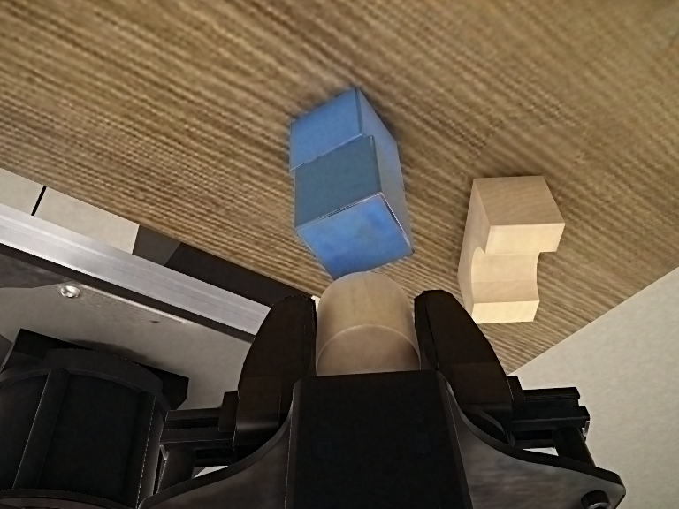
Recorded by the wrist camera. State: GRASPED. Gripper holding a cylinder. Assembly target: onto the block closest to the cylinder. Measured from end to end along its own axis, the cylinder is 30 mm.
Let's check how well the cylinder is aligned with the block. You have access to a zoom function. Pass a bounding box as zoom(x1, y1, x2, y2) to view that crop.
zoom(160, 129, 540, 509)
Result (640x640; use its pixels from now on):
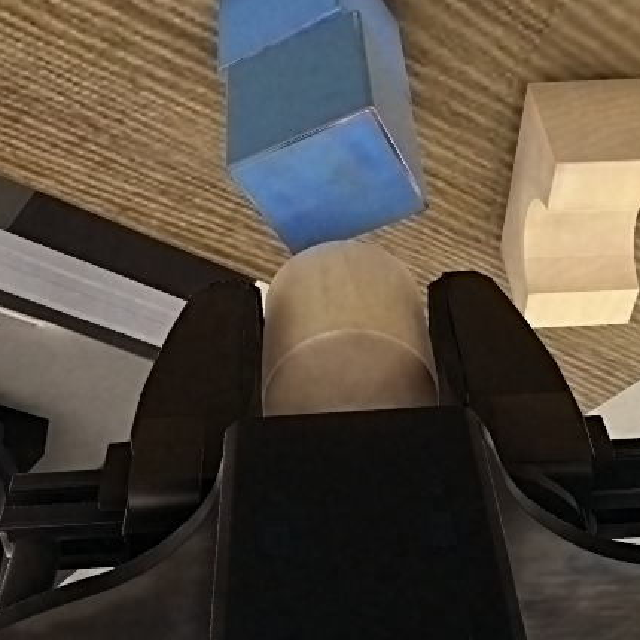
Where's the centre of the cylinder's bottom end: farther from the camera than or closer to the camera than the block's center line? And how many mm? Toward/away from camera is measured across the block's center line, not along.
farther, 16.2 mm
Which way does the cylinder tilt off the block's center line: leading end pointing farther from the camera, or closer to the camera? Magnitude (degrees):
farther, 20°
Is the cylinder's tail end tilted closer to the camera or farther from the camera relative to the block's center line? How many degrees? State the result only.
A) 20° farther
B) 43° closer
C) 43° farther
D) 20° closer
D
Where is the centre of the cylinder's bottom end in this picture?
(343, 308)
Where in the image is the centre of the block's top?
(331, 189)
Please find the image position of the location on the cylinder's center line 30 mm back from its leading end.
(350, 406)
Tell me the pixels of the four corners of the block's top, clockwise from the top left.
(221, 168), (372, 106), (435, 209), (296, 261)
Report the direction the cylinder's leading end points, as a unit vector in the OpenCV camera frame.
[-0.01, -0.45, 0.89]
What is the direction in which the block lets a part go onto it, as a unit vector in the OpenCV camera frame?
[-0.05, -0.72, 0.69]
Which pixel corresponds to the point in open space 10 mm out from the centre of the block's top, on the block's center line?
(335, 229)
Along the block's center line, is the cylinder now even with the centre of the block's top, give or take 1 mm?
no
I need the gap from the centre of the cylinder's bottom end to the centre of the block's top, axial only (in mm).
15.4 mm
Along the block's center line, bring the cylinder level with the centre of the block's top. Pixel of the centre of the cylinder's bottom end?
(337, 246)
